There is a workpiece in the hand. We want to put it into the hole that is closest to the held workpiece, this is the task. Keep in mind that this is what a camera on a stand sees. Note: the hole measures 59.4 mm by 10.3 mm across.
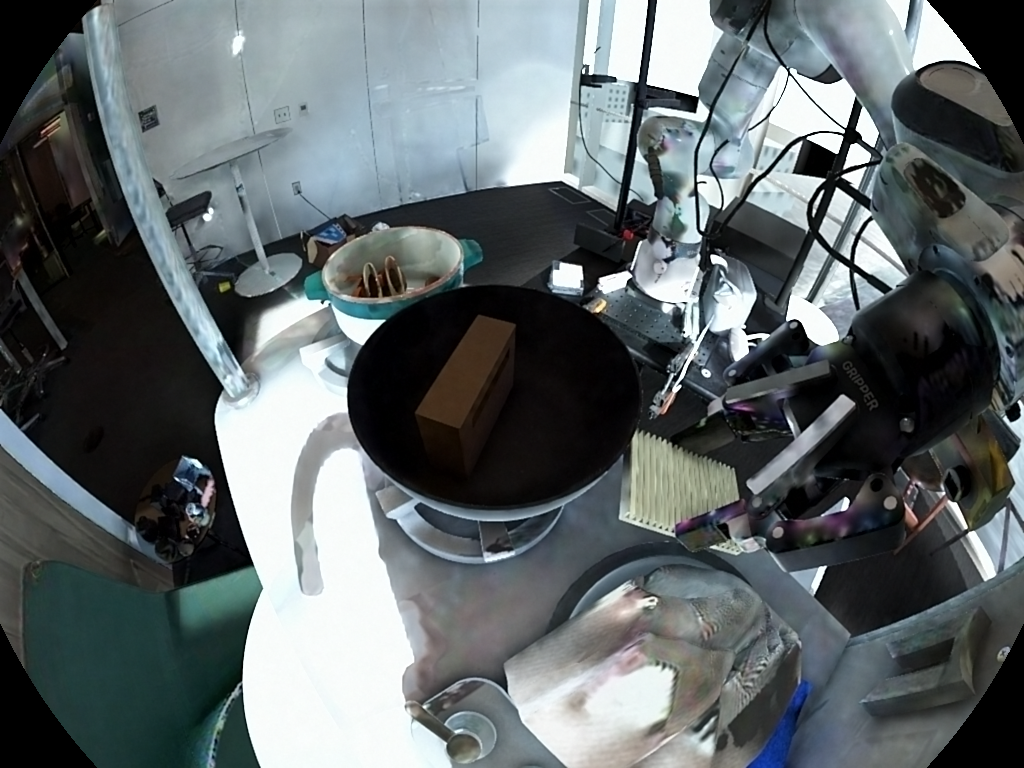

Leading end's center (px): [626, 468]
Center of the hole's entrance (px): [492, 385]
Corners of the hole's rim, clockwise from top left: [509, 347], [509, 358], [472, 429], [471, 418]
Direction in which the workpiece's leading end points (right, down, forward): [-0.92, -0.38, -0.03]
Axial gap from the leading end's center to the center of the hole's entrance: 86.2 mm
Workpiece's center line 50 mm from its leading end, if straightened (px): [712, 493]
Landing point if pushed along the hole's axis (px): [469, 419]
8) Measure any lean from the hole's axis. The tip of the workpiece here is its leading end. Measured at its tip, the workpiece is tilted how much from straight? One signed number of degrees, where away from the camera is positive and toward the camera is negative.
-14°
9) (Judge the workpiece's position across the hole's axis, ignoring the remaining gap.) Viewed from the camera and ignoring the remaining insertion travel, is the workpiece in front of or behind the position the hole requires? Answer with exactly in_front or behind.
in_front
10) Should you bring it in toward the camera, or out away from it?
Out away from it
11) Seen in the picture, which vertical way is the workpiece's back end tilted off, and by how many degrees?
Down, 5°
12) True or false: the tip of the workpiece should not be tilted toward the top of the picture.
True
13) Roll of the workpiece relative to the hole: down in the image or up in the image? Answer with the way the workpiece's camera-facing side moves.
Up
